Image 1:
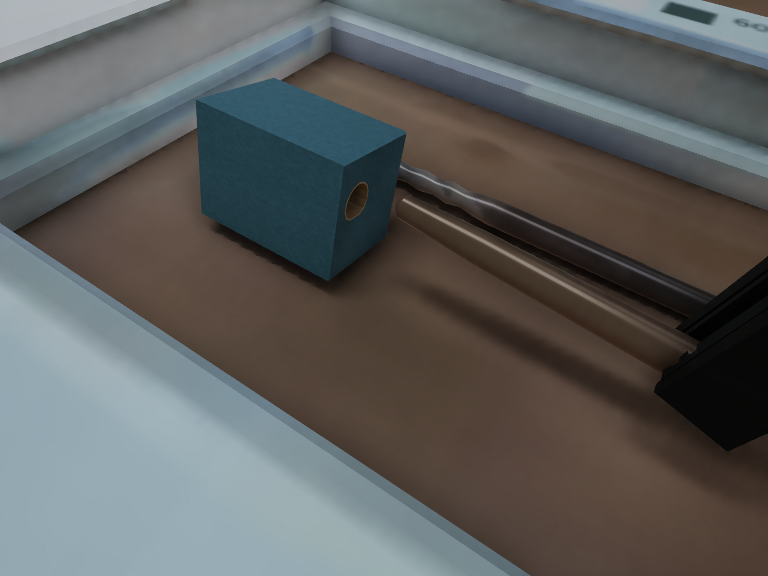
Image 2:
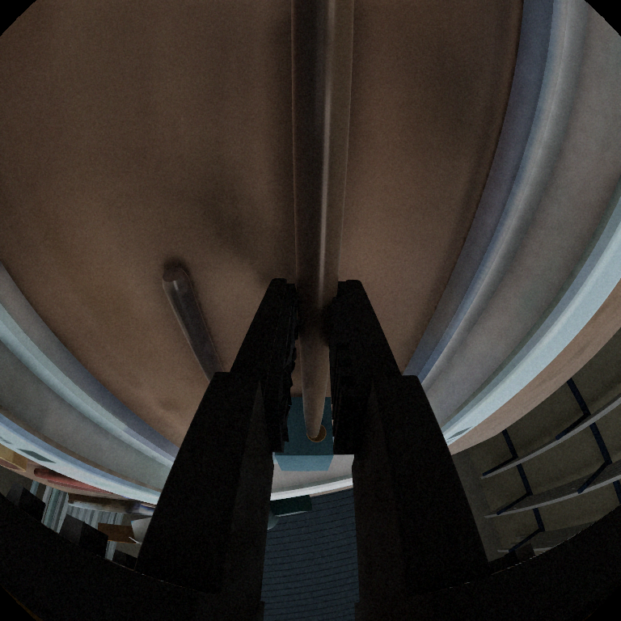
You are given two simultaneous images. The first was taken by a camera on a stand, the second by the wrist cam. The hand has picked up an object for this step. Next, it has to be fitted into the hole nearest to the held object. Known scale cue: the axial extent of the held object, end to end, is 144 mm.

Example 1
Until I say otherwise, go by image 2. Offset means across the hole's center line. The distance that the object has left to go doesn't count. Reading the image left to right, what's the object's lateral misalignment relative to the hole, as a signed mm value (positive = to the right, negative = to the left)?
-1.6 mm
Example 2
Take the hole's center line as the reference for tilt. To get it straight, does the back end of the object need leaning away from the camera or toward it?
Toward the camera
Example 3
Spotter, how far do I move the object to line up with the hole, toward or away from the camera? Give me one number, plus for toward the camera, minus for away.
-3.0 mm
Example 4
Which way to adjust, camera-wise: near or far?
Far.
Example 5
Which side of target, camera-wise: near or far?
Near.
